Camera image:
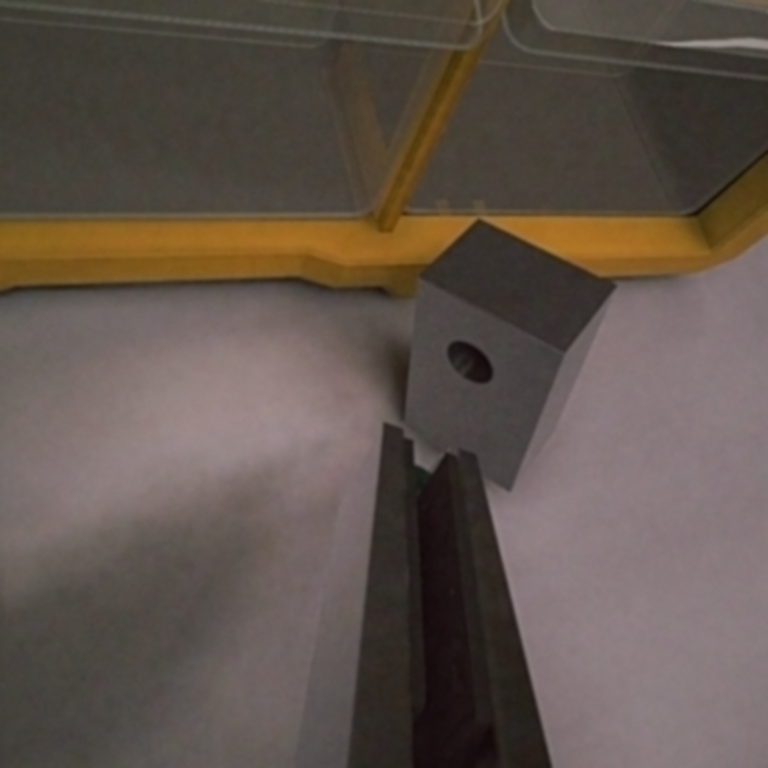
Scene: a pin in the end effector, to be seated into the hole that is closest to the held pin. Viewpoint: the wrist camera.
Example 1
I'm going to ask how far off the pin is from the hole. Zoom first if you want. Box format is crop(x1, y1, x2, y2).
crop(380, 290, 620, 530)
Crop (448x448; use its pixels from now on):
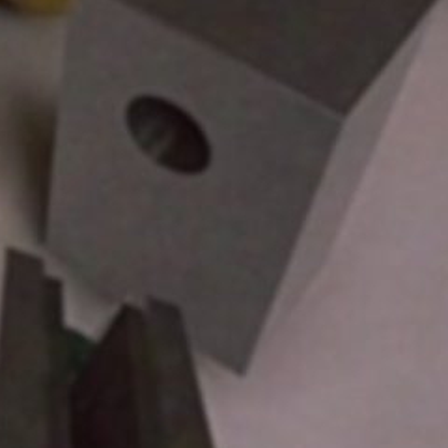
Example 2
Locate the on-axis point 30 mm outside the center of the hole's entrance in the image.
(23, 299)
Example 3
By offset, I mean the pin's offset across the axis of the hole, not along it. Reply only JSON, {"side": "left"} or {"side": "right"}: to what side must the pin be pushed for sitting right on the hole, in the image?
{"side": "left"}
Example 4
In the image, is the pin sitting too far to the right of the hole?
Yes
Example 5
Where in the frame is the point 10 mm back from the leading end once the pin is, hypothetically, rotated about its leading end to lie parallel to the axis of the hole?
(80, 356)
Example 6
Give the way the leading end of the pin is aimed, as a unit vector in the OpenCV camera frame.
[0.61, -0.63, 0.48]
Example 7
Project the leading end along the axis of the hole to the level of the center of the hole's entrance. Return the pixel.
(234, 168)
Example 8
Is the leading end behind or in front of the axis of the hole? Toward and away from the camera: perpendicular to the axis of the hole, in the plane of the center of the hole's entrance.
in front
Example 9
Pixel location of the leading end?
(132, 294)
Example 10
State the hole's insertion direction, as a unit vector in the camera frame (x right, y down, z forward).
[0.60, -0.63, 0.49]
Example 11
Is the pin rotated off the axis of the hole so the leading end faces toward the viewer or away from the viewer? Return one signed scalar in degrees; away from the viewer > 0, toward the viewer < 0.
-1
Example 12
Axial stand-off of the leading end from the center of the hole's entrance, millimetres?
22.4 mm
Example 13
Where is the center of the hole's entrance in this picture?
(167, 135)
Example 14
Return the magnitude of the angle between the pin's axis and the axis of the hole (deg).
1 degree
